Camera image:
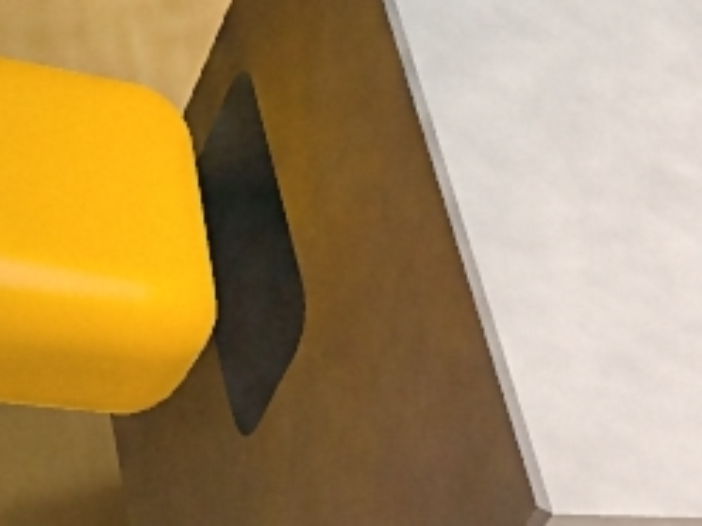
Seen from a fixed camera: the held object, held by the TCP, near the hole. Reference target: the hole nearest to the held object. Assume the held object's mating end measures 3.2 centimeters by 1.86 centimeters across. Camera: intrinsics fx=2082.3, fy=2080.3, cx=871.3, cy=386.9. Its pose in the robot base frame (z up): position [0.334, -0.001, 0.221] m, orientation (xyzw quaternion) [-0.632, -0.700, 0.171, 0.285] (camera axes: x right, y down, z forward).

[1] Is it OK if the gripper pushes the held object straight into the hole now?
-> No. Tilt the held object's rear end 2.9 degrees toward the bottom of the picture, pivoting on its leading end. Turn it 4.2 degrees anticlockwise, as seen from its rear end. Move the held object 0.8 mm toward the top of the picture. Then guide it straight in.

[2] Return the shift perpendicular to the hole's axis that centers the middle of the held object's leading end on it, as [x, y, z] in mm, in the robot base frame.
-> [-0.8, -0.2, 0.3]

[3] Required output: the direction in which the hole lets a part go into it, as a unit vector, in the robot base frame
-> [-0.35, 0.87, -0.35]

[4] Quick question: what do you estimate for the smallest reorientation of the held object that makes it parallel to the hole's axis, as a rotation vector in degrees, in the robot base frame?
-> [3, 2, 1]

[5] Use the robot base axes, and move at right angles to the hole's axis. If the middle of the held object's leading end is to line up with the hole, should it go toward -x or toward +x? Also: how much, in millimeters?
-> -x, 0.8 mm

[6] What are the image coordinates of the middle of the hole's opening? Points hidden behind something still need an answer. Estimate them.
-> (242, 252)

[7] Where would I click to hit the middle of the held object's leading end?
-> (187, 255)

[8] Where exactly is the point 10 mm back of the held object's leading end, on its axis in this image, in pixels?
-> (77, 239)

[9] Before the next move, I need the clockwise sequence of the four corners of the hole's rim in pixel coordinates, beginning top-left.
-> (245, 51), (312, 321), (240, 458), (183, 193)

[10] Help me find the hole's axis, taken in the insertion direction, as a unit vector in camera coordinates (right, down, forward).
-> [0.80, 0.06, 0.60]

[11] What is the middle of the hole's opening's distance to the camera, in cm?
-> 20.4 cm

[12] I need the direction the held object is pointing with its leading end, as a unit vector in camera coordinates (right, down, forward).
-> [0.78, 0.11, 0.62]

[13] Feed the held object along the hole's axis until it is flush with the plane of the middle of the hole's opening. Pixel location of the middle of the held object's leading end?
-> (243, 260)
